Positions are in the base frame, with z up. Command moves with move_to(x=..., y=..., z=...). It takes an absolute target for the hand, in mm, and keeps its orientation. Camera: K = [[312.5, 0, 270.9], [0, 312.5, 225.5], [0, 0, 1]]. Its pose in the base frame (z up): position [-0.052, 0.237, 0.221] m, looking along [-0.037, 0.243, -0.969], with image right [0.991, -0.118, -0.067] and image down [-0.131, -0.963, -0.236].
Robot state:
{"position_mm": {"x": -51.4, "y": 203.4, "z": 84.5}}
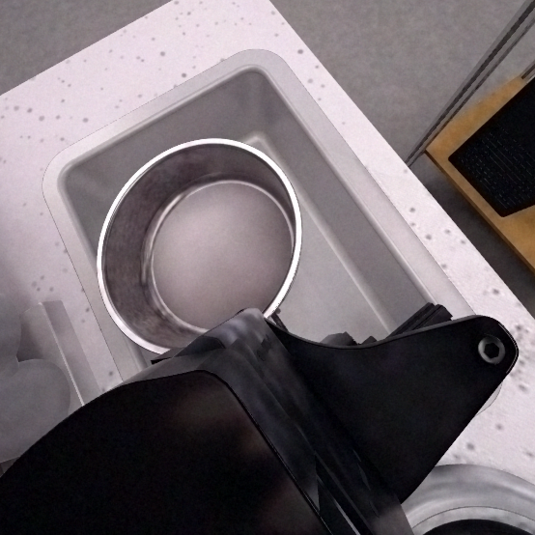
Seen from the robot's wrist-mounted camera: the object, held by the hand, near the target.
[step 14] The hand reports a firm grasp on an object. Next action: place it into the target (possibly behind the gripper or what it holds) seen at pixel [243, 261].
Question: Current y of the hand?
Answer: 203.4
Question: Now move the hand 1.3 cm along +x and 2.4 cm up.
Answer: move_to(x=-38.4, y=203.4, z=108.5)
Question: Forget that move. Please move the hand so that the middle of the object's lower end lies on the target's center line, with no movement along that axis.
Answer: move_to(x=-43.0, y=200.2, z=84.5)
